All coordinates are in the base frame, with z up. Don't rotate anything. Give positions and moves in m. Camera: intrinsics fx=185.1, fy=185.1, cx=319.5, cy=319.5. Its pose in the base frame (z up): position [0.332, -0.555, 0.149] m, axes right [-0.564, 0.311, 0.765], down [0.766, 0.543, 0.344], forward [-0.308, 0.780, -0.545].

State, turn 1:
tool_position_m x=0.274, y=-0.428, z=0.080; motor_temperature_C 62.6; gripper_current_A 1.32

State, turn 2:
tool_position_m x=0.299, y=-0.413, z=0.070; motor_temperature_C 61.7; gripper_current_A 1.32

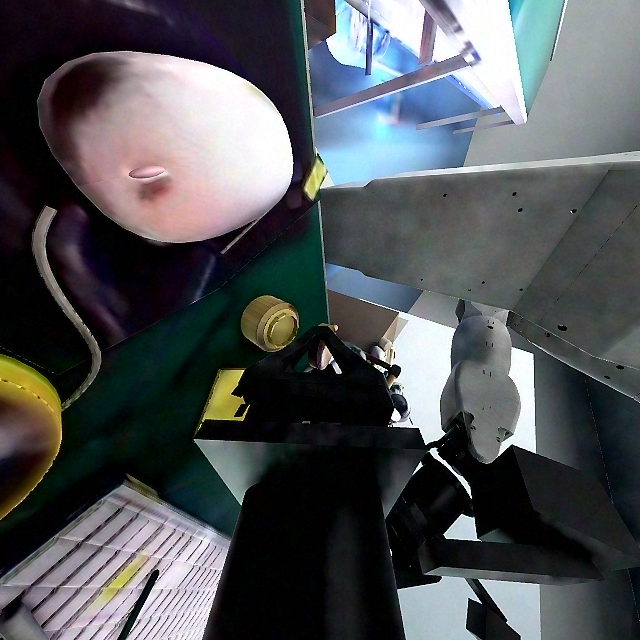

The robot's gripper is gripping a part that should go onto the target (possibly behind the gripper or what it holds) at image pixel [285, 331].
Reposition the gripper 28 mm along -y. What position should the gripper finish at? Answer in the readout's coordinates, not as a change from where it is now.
x=0.299, y=-0.441, z=0.070

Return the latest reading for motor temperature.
61.7 C
